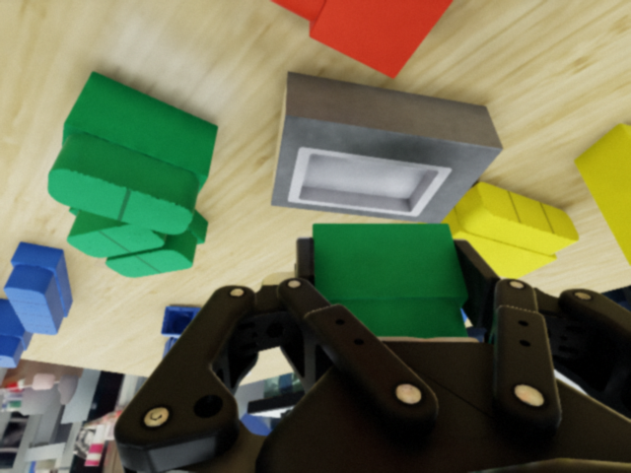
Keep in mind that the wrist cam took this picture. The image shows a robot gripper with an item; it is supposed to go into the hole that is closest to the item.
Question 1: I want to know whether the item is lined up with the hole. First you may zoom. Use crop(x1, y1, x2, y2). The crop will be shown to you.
crop(250, 130, 510, 390)
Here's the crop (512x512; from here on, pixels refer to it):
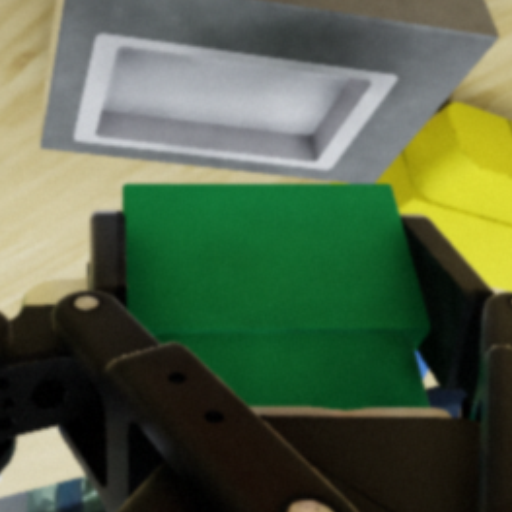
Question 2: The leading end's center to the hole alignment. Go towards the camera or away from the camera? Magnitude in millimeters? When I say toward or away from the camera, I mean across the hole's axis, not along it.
towards, 1.5 mm
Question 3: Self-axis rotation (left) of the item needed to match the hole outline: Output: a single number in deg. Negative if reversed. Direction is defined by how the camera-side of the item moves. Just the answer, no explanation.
-10
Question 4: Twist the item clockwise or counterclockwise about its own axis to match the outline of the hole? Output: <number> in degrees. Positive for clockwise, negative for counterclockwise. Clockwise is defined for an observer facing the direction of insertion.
10
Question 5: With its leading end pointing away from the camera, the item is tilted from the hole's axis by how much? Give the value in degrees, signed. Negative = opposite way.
4
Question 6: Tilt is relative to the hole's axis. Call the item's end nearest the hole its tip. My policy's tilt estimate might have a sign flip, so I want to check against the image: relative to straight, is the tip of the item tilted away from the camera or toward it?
The tip is tilted away from the camera.
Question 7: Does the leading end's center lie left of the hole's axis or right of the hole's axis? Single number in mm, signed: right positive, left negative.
2.0
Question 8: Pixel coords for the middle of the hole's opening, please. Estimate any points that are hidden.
[227, 110]
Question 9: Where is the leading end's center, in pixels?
[248, 222]
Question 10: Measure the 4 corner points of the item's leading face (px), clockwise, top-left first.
[122, 182], [393, 183], [356, 256], [121, 256]
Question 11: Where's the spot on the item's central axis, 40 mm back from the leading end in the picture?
[268, 372]
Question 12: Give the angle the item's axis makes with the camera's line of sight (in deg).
55°
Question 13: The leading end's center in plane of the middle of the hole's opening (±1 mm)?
no
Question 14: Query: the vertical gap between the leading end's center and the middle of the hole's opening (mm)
35.7 mm
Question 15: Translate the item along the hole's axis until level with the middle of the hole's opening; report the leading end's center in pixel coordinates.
[235, 112]
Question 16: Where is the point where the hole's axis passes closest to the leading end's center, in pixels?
[239, 219]
